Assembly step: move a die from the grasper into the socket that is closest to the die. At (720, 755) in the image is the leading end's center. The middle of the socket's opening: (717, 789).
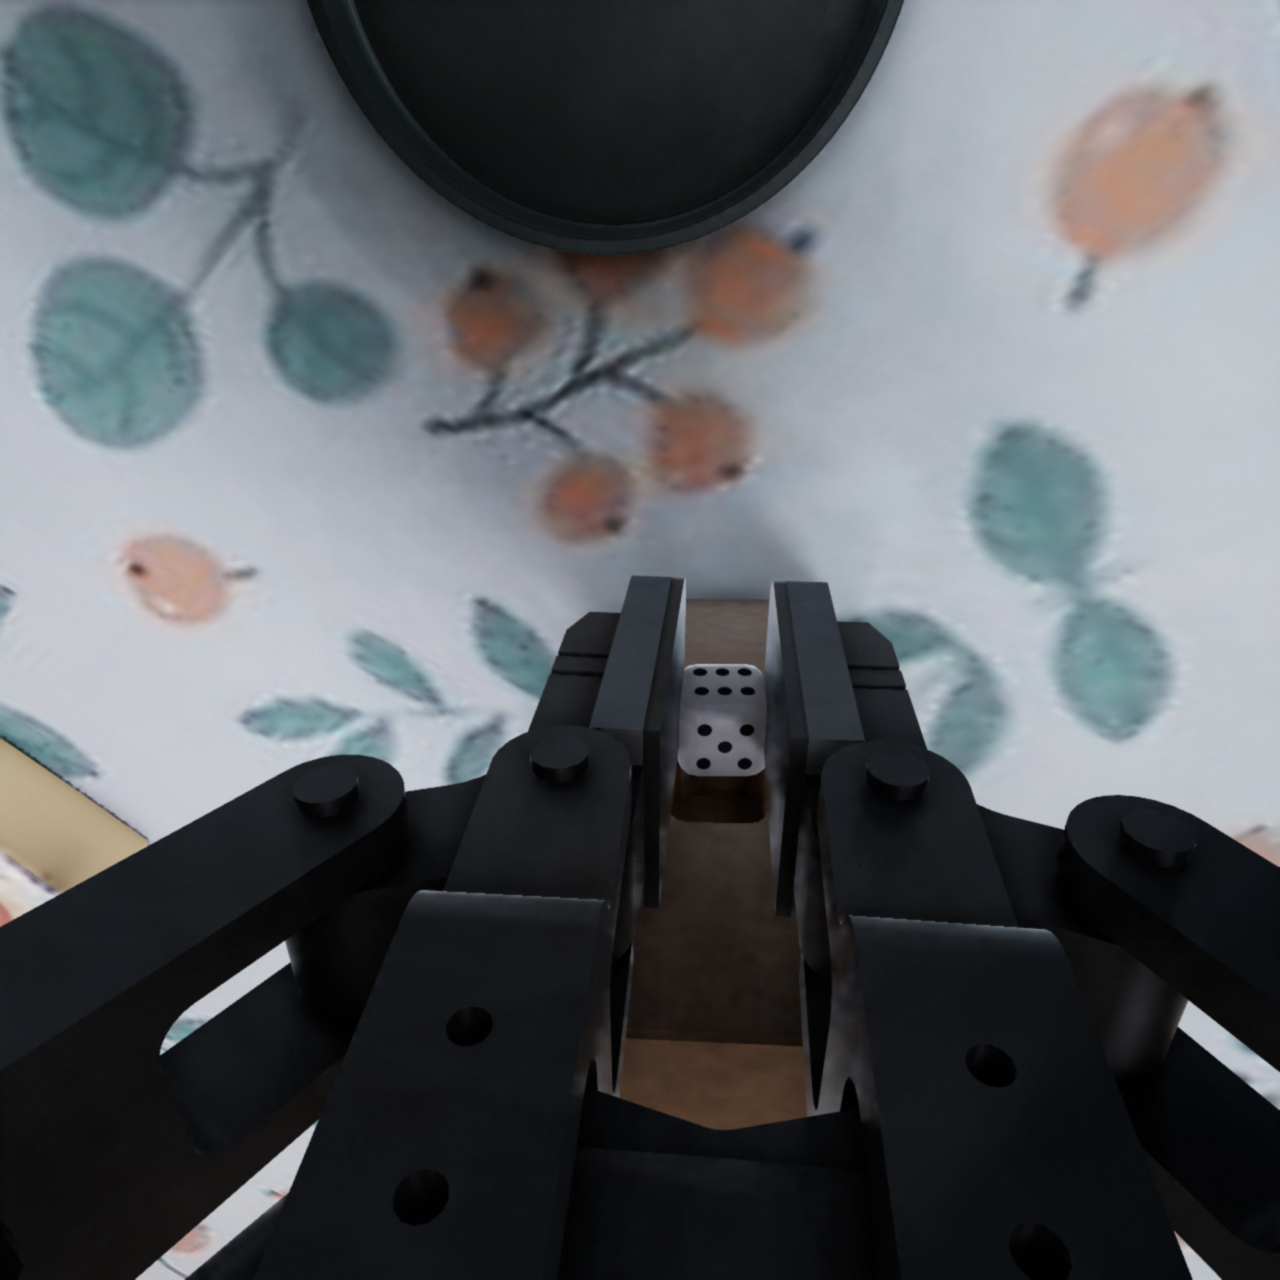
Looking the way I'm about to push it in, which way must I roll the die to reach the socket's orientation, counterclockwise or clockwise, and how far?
Clockwise, 3.5°.

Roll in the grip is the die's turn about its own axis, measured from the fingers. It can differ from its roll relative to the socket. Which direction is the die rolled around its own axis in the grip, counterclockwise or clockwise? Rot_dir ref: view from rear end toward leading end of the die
Counterclockwise

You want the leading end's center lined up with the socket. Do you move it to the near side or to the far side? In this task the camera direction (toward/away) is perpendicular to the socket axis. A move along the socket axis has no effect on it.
Far side

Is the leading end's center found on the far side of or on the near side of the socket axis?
Near side

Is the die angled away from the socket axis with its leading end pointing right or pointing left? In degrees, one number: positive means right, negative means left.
-1.2

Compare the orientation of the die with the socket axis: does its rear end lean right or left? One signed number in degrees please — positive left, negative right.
-1.2
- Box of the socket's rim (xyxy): [666, 758, 769, 824]
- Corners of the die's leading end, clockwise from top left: (677, 730), (757, 730), (766, 783), (679, 783)
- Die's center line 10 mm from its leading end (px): (722, 695)
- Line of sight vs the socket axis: 50.2°
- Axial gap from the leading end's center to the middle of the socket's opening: 10 mm
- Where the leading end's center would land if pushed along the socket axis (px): (719, 811)
